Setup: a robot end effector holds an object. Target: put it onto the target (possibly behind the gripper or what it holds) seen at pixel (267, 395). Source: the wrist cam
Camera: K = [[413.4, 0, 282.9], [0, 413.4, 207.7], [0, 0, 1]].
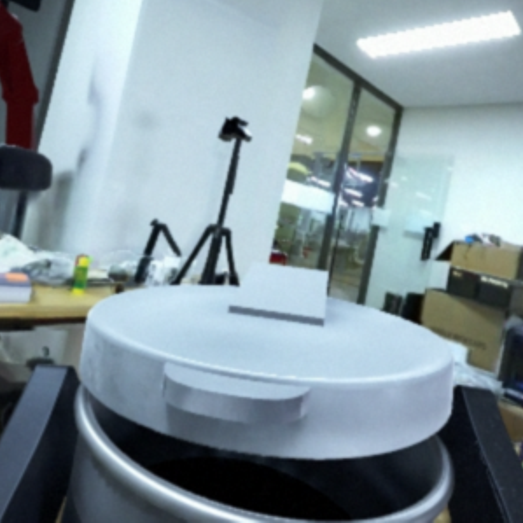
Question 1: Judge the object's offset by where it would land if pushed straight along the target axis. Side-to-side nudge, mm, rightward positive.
1 mm
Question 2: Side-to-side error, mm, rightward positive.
-1 mm
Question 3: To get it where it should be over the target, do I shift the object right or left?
right
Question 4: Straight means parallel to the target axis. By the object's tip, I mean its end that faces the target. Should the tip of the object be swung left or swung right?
It should be swung left.
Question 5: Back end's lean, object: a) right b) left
b
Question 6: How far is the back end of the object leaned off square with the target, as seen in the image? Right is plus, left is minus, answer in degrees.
-5°
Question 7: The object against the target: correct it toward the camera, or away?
toward the camera
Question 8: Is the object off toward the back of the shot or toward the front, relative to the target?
Toward the back
